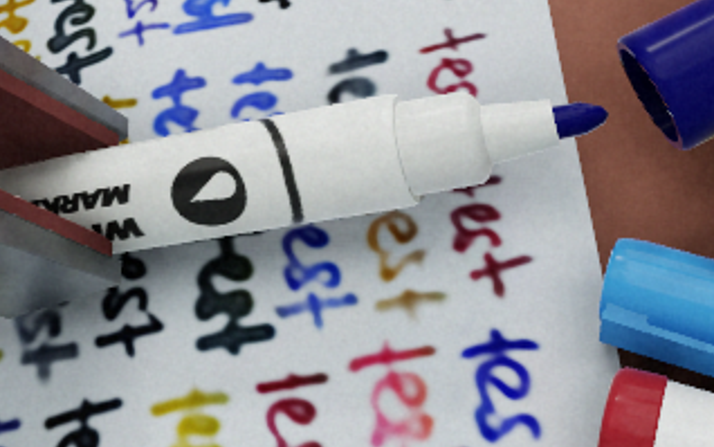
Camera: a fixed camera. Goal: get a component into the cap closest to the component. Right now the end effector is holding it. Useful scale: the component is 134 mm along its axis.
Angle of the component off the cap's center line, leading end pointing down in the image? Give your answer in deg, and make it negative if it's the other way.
+17

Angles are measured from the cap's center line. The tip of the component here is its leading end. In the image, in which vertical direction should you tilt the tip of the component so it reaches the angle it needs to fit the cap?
Up

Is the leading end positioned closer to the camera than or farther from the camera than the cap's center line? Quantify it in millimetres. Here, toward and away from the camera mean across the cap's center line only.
farther, 0.1 mm

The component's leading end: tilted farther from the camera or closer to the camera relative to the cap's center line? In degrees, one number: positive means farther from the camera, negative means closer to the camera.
-8

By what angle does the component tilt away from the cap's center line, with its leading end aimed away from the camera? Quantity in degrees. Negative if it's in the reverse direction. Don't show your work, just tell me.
-8
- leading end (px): (609,113)
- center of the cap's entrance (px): (648,95)
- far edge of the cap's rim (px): (640,99)
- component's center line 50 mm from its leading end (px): (252,175)
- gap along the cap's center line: 5.3 mm
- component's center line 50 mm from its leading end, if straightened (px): (271,277)
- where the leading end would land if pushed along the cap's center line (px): (647,94)
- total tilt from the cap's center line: 18°
